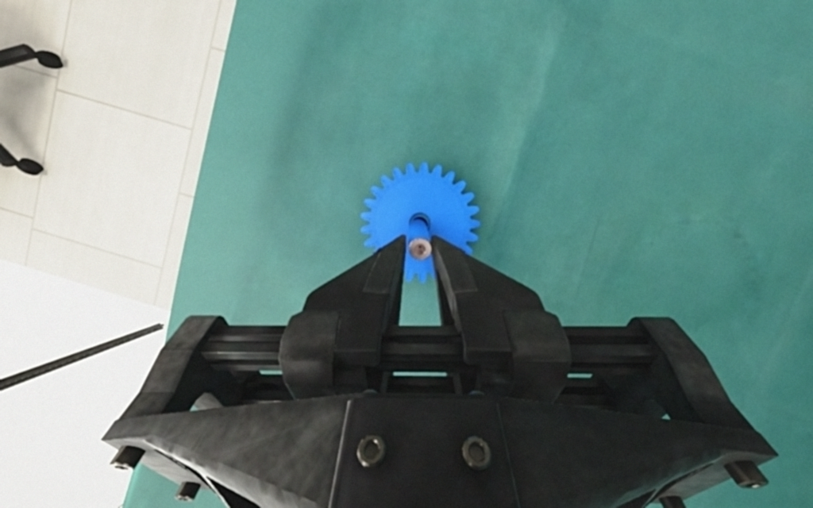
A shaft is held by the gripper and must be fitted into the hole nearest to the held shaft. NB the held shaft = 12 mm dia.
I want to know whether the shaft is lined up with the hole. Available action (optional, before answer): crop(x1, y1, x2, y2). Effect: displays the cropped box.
crop(360, 180, 460, 280)
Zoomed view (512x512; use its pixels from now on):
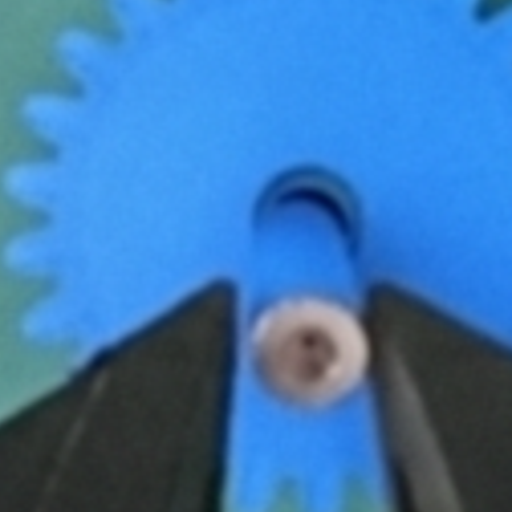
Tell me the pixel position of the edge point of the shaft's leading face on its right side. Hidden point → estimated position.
[342, 244]
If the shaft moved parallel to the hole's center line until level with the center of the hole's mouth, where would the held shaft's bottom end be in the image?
[296, 244]
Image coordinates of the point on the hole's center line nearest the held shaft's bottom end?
[307, 220]
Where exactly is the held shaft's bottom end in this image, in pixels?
[296, 244]
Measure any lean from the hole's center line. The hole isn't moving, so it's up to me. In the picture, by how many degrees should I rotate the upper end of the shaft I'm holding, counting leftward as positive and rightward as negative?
1.7°
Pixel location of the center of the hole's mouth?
[307, 221]
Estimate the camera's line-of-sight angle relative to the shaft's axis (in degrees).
12.5
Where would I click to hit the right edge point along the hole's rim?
[359, 221]
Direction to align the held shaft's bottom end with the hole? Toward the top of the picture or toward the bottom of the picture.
up
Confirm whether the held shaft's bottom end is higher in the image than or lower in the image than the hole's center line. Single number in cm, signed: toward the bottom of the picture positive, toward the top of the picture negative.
+0.3
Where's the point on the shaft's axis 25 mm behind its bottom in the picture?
[302, 291]
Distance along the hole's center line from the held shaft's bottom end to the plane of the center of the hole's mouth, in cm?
Hard to tell from nearly end-on: roughly 0 to 1.5 cm. A look from the side would settle it.
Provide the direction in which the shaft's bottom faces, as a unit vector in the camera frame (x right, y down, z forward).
[0.01, -0.30, 0.95]
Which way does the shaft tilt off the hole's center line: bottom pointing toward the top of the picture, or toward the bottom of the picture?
up
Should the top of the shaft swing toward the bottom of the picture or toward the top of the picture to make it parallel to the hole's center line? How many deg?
13.0 degrees up
